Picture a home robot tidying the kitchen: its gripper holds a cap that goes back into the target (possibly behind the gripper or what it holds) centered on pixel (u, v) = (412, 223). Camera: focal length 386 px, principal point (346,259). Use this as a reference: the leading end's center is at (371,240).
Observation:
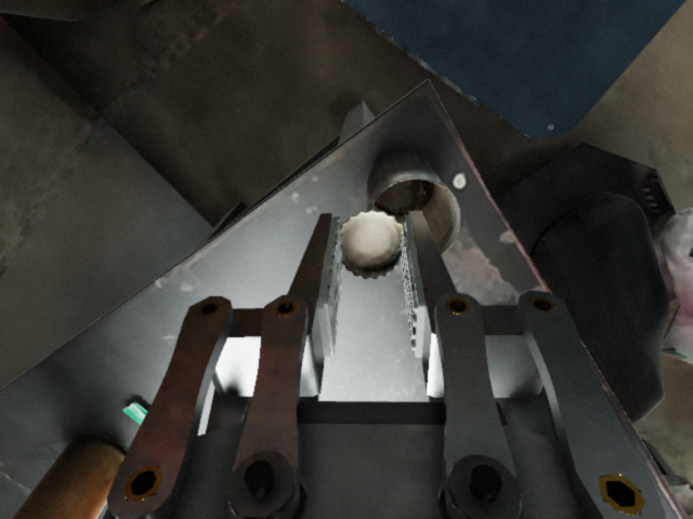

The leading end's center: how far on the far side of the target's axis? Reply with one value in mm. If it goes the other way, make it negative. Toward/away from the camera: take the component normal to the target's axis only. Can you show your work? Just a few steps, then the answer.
Leading end at (371,240), target at (412,223)
Gap along the axis ≈ 1.1 mm
Pushed straight in, it lands at (371,239)
Its miss has a component of 8.7 px away from the camera
Scale that way ≈ 2.26 px/mm
Offset = 8.7 / 2.26 = 3.8 mm
Answer: 3.8
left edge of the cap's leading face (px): (340,246)
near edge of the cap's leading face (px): (365,211)
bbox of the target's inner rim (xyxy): [367, 178, 459, 263]
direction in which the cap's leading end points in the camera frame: [0.06, -0.40, 0.92]
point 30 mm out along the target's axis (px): (423,257)
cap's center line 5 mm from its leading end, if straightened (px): (371,246)
